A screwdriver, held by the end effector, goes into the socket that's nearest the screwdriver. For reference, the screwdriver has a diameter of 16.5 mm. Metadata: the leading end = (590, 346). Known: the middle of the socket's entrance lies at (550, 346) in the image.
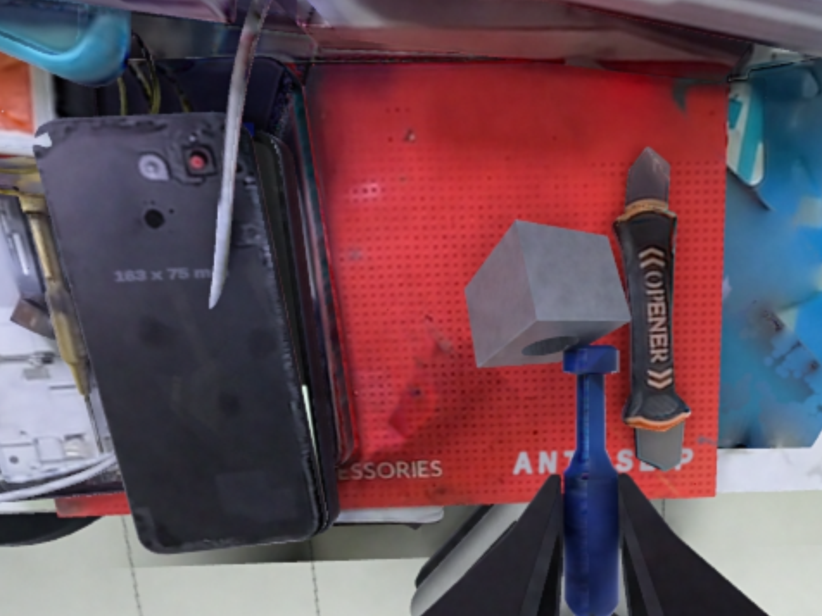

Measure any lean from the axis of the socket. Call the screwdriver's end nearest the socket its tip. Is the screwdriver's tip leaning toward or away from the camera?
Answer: It's leaning toward the camera.

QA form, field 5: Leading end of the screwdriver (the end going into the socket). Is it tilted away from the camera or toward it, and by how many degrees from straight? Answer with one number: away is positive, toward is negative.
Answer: -11°

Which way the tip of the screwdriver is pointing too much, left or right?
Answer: It points too much to the right.

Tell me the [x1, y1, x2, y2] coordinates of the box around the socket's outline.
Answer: [521, 336, 578, 355]

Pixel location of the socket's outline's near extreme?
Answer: (546, 338)

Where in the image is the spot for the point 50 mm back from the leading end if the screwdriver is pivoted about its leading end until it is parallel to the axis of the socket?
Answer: (635, 527)

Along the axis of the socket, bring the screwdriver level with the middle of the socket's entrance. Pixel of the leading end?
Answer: (588, 339)
